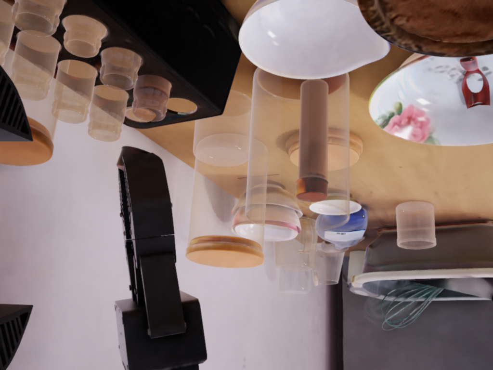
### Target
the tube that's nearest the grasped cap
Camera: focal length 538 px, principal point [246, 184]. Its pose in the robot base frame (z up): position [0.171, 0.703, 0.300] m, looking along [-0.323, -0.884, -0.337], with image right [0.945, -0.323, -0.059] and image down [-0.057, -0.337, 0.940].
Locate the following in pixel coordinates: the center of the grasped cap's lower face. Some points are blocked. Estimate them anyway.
[141, 153]
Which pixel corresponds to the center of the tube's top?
[148, 114]
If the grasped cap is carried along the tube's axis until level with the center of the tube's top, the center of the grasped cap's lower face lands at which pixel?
[147, 112]
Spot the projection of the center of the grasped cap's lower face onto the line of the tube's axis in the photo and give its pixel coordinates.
[143, 156]
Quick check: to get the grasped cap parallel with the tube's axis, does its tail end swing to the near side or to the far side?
Near side
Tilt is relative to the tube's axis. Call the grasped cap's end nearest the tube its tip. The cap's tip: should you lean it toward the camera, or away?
away
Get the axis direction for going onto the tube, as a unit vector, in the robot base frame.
[0.00, 0.00, -1.00]
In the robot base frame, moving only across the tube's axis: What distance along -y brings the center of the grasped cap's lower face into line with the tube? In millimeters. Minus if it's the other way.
4.4
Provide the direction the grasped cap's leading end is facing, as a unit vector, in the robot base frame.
[0.25, 0.04, -0.97]
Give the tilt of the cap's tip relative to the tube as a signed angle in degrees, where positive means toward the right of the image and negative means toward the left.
+11.2°
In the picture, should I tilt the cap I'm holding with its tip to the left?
Yes
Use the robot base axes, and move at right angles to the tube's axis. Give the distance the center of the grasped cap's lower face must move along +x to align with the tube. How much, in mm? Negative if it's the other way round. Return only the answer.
-1.1
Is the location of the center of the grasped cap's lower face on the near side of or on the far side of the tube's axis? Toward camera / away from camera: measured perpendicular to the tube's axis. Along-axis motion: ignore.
Near side
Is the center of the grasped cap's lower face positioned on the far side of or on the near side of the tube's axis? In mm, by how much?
4.3 mm to the near side
